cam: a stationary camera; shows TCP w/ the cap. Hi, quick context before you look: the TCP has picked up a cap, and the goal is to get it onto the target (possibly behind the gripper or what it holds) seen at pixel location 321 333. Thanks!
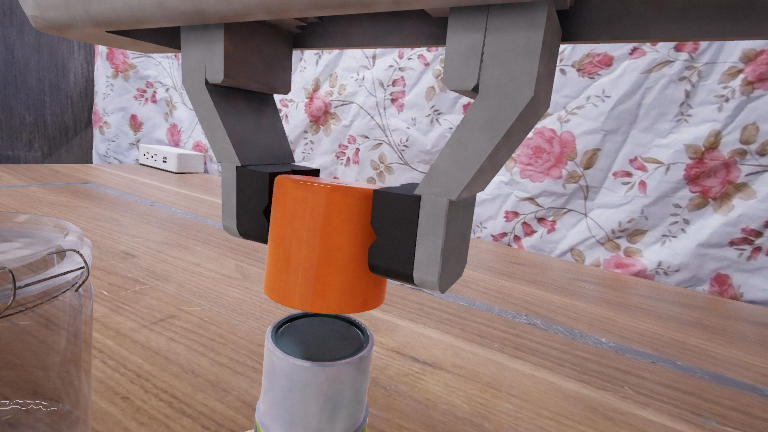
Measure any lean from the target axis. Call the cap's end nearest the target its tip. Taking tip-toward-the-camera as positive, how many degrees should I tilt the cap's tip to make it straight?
-5 degrees
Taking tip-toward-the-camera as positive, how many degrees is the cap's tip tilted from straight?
5 degrees
